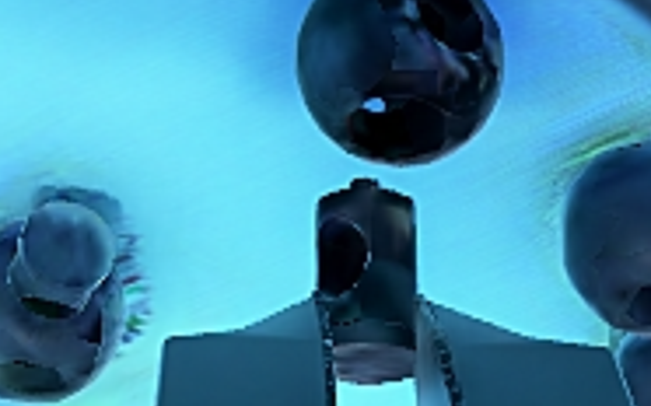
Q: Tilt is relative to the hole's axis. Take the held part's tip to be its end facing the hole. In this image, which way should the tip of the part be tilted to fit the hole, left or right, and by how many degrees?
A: Right, 2 degrees
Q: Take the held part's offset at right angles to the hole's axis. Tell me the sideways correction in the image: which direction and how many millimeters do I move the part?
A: Right, 2.7 mm
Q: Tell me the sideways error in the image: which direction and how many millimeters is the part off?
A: Left, 2.7 mm
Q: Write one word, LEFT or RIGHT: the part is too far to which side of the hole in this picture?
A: LEFT
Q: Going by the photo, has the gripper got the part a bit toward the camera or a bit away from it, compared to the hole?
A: A bit toward the camera, 3.1 mm.
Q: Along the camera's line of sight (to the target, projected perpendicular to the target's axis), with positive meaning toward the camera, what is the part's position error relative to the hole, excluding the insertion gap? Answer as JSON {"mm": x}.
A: {"mm": 3.1}
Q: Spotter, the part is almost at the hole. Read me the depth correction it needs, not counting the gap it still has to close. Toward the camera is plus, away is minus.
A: -3.1 mm
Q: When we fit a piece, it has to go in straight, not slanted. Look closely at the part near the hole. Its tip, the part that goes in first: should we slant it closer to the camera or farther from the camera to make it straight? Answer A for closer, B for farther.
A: B
